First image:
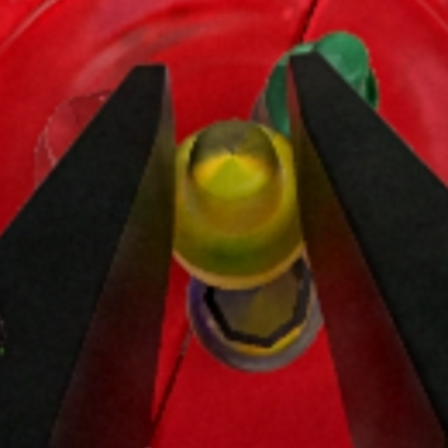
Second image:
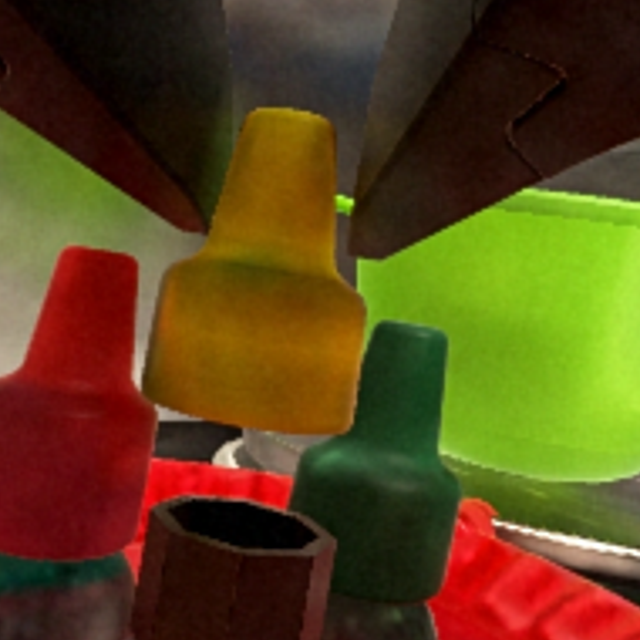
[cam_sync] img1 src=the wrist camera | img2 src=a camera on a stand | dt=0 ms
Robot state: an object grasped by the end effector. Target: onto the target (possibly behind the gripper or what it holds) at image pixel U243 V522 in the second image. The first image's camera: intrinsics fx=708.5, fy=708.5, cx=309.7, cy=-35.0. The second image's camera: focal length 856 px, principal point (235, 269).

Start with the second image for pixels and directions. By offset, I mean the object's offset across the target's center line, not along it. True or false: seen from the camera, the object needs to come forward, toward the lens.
True
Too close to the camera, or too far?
Too far.
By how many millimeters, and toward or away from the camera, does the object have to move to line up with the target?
9.8 mm toward the camera.
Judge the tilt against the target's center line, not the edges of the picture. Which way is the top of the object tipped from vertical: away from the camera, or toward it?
away
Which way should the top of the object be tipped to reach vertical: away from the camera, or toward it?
toward
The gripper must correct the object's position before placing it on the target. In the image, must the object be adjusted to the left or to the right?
To the right
